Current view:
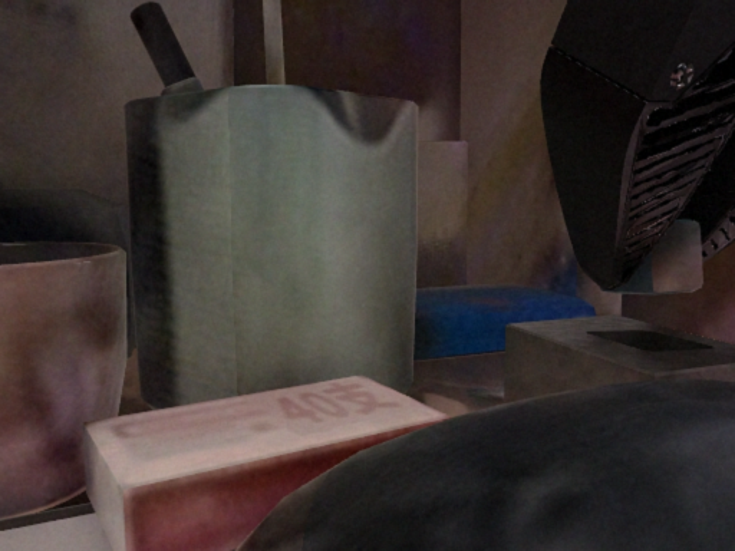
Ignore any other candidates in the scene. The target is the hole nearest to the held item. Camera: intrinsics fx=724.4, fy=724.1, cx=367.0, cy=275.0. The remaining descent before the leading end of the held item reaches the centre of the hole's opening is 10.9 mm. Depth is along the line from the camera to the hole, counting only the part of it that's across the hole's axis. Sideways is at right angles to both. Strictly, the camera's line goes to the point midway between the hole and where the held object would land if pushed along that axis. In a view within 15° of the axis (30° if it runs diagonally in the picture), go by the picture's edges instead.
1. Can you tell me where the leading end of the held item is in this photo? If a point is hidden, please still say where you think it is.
(649, 292)
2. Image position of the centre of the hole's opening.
(646, 339)
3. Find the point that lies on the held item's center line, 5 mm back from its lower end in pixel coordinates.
(647, 270)
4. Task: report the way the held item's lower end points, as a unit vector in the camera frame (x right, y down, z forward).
[0.07, 1.00, 0.03]
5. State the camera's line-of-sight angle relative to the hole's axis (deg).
78.3 degrees
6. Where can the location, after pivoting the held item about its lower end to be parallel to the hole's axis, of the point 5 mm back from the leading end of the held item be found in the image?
(650, 270)
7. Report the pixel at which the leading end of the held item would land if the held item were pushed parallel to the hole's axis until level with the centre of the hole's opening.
(647, 339)
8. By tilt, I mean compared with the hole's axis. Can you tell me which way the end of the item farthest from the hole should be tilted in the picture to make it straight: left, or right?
Right
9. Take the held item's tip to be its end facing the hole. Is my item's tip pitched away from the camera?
No.
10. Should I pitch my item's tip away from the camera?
Yes.
